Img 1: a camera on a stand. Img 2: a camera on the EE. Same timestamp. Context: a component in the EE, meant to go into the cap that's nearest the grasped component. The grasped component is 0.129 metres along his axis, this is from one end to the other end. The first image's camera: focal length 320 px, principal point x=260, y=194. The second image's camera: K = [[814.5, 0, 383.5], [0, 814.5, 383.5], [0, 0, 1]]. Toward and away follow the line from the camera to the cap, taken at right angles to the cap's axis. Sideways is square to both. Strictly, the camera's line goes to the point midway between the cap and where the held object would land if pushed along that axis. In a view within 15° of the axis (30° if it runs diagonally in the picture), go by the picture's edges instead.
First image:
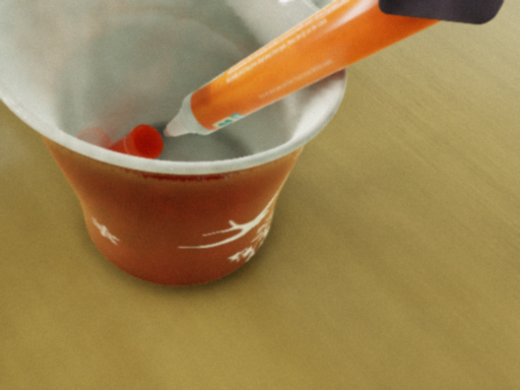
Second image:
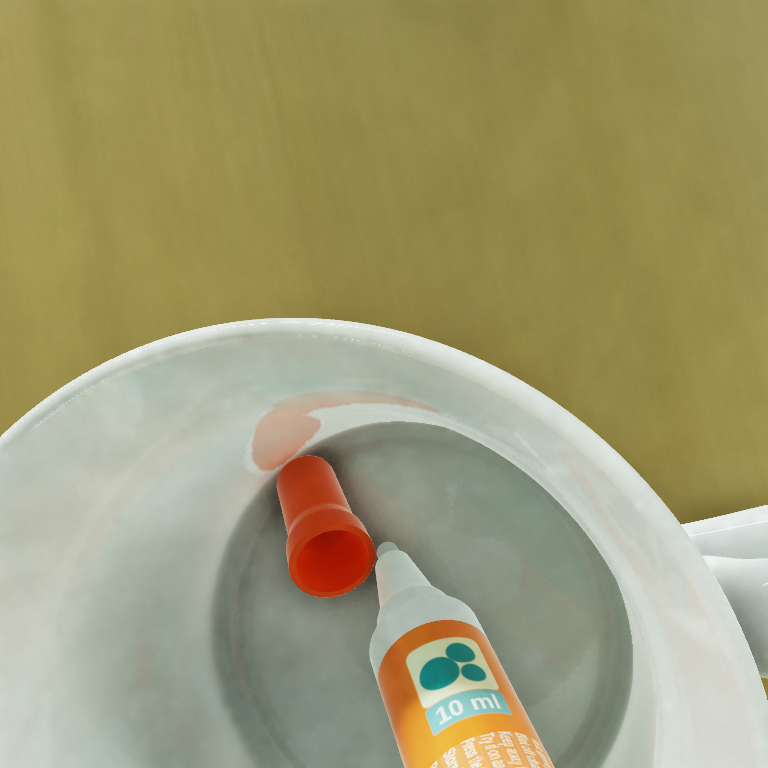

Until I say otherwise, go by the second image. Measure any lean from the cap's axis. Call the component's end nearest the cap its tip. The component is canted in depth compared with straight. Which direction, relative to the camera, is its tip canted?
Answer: Away from the camera
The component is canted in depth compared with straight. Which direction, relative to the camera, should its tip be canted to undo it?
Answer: Toward the camera
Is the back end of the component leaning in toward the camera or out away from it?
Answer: toward
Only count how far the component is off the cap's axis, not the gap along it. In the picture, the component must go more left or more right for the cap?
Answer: More left
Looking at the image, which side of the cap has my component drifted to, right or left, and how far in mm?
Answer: Right, 9 mm
